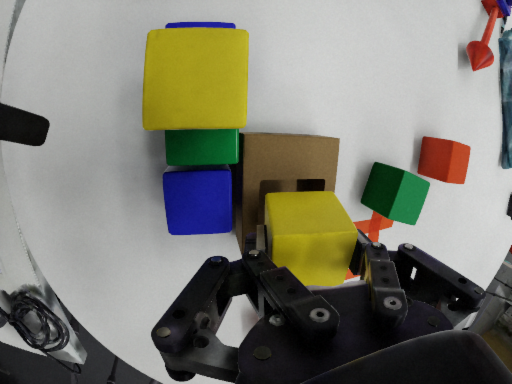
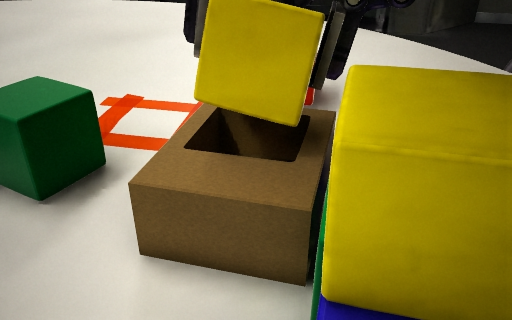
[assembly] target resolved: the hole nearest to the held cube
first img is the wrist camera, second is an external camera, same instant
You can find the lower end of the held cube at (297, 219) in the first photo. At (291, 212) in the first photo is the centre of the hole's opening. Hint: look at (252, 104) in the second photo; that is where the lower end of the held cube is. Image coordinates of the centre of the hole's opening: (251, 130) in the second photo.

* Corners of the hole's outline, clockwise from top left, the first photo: (259, 179), (325, 178), (318, 239), (256, 244)

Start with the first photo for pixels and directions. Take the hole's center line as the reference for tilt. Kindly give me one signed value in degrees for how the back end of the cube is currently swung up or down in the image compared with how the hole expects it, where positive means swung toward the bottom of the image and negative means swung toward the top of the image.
+12°

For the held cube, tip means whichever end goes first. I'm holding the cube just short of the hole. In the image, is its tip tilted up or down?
Up
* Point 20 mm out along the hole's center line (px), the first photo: (300, 221)

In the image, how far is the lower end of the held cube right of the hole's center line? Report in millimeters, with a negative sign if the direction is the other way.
0

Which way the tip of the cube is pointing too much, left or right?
It points too much to the right.

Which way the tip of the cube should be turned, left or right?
It should be turned to the left.
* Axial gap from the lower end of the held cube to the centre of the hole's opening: 14 mm
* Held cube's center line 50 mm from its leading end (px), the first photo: (310, 267)
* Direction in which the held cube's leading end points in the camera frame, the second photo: [-0.23, 0.91, 0.34]
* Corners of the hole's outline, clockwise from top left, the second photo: (218, 105), (312, 115), (295, 163), (182, 148)

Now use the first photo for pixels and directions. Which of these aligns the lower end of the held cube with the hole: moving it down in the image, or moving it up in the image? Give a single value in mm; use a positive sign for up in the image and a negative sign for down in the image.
+1
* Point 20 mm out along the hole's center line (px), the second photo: (251, 94)

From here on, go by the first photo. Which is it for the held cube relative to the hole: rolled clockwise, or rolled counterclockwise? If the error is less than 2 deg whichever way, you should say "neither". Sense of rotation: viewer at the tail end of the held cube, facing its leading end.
Counterclockwise

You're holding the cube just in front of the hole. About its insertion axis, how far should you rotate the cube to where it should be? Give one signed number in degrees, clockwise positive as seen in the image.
+4°
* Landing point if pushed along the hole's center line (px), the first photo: (291, 212)
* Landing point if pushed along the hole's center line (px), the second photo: (252, 130)
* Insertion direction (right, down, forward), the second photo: [-0.01, 0.87, 0.50]

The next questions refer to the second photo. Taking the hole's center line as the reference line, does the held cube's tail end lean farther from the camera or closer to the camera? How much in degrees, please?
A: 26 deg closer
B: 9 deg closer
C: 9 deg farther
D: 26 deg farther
C

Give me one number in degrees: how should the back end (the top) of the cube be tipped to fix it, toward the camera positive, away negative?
+9°
